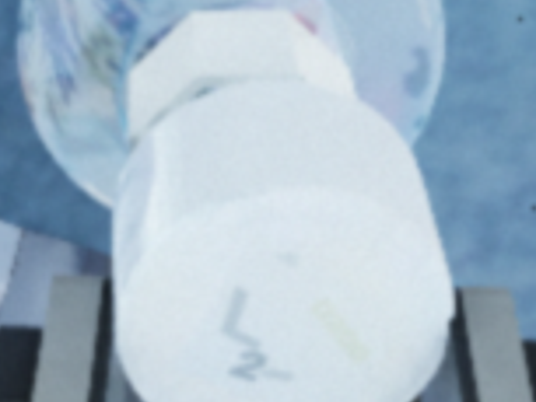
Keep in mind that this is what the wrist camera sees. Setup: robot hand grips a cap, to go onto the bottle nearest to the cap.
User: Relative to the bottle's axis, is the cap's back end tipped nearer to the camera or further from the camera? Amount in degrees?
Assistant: Further, 5 degrees

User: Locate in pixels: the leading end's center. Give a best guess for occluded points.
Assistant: (267, 207)

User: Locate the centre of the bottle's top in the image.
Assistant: (249, 182)

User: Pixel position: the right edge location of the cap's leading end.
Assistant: (420, 188)

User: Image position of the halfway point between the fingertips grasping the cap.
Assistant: (277, 386)

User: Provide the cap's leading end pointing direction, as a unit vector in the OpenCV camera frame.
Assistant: [-0.08, -0.62, 0.78]

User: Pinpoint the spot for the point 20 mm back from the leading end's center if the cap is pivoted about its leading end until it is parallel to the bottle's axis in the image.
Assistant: (280, 311)

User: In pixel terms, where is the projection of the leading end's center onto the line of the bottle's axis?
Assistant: (251, 205)

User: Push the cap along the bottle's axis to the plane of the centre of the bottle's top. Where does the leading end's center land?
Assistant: (264, 185)
